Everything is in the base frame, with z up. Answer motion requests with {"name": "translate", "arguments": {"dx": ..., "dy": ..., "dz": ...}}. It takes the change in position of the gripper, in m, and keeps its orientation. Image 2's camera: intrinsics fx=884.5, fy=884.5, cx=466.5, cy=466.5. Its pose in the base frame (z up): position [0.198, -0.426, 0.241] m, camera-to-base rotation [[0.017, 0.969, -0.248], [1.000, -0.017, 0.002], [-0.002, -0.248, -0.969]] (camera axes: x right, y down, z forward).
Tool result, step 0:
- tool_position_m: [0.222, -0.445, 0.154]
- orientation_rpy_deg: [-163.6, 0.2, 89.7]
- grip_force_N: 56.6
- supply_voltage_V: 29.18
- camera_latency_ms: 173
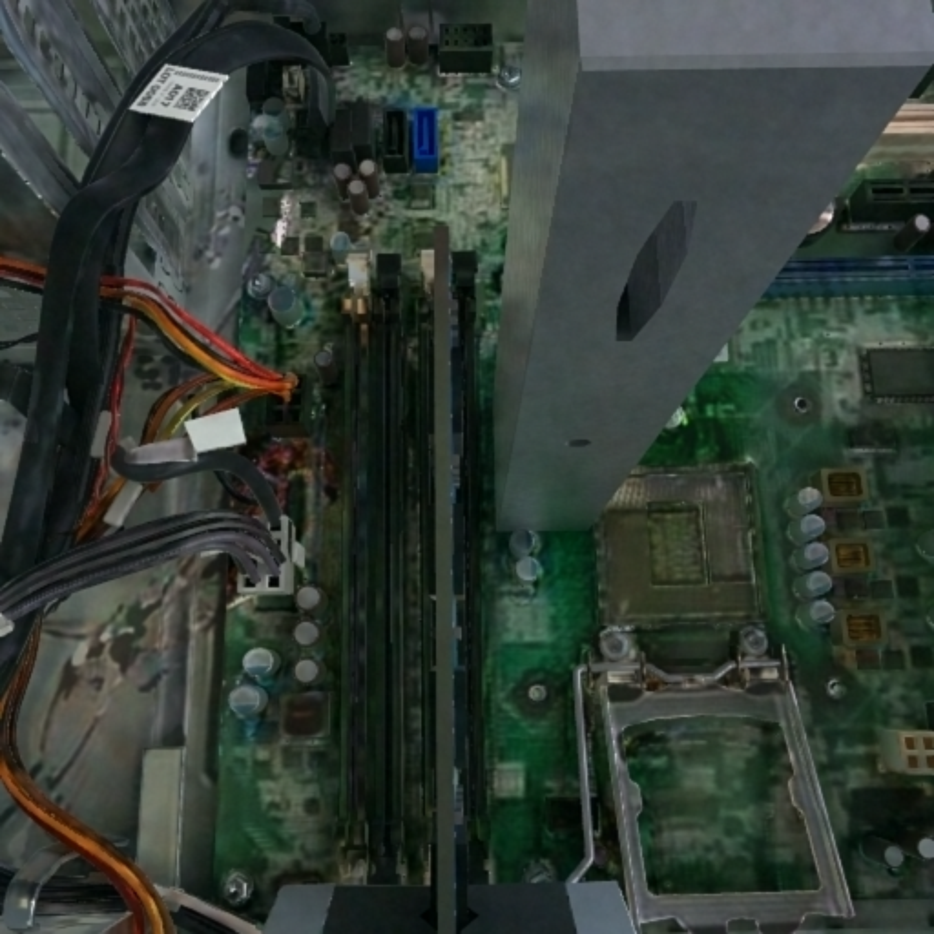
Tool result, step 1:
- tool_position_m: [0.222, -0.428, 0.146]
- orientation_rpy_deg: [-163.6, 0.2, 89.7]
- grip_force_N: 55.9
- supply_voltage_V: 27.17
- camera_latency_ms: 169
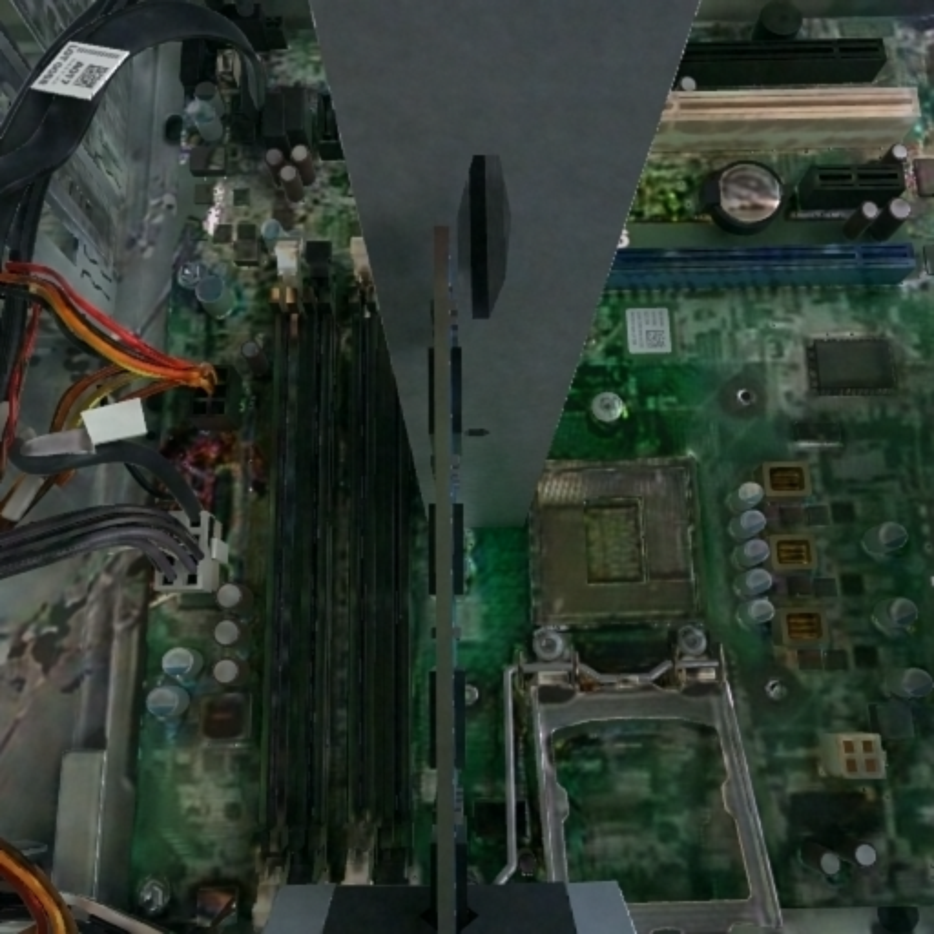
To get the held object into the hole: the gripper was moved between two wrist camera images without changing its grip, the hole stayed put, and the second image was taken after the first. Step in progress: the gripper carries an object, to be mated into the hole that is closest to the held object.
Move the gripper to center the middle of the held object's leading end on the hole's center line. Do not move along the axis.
{"name": "translate", "arguments": {"dx": 0.000, "dy": 0.004, "dz": 0.006}}
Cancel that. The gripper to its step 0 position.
{"name": "translate", "arguments": {"dx": 0.000, "dy": -0.017, "dz": 0.008}}
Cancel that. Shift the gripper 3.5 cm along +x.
{"name": "translate", "arguments": {"dx": 0.035, "dy": 0.000, "dz": 0.000}}
